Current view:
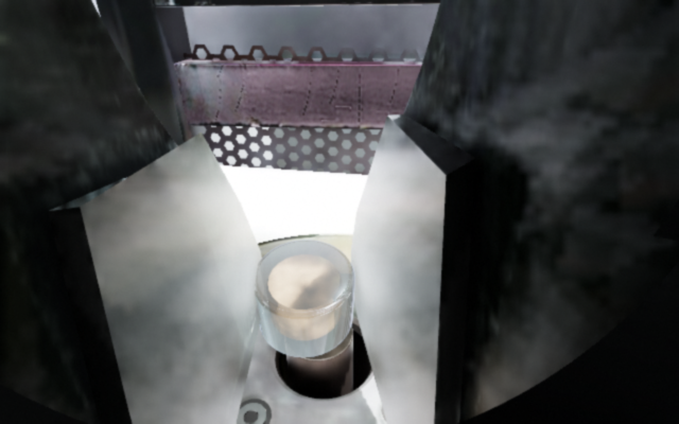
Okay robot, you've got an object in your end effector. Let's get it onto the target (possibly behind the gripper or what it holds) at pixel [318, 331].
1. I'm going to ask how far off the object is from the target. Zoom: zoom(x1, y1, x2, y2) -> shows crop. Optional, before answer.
zoom(220, 200, 410, 390)
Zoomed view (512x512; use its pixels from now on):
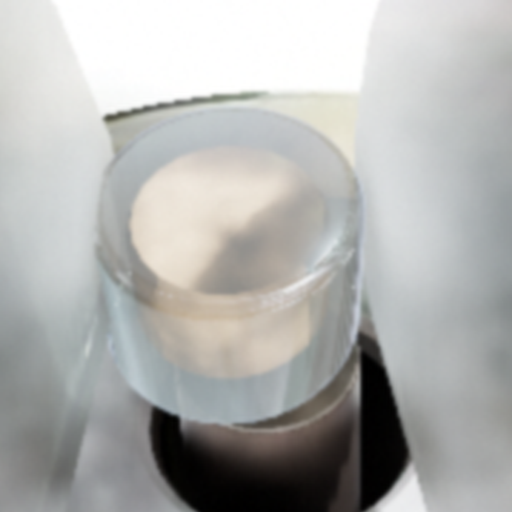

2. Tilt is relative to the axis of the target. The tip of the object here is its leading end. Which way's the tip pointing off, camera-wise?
Away from the camera.

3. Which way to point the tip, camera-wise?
Toward the camera.

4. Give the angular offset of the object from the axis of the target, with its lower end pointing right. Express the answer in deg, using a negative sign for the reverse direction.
-0.6

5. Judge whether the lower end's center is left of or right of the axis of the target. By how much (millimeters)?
left, 3.0 mm

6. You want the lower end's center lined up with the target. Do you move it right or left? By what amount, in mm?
right, 3.0 mm

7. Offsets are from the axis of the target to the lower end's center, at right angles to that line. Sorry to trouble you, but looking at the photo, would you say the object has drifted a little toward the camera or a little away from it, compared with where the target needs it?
away

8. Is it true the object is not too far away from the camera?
No

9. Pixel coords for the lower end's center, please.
(234,311)

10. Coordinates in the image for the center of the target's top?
(267,354)

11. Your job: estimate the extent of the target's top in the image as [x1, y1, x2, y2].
[173, 288, 360, 430]

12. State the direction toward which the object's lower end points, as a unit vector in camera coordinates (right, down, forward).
[-0.02, 0.77, 0.63]

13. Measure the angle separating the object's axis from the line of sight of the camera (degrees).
35.8°

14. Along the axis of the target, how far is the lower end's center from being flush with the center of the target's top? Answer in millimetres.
4.3 mm

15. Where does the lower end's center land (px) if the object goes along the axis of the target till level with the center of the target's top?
(236,343)

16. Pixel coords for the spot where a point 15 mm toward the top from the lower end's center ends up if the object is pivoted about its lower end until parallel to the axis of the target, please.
(225,190)

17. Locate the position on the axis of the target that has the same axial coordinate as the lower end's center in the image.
(266,323)
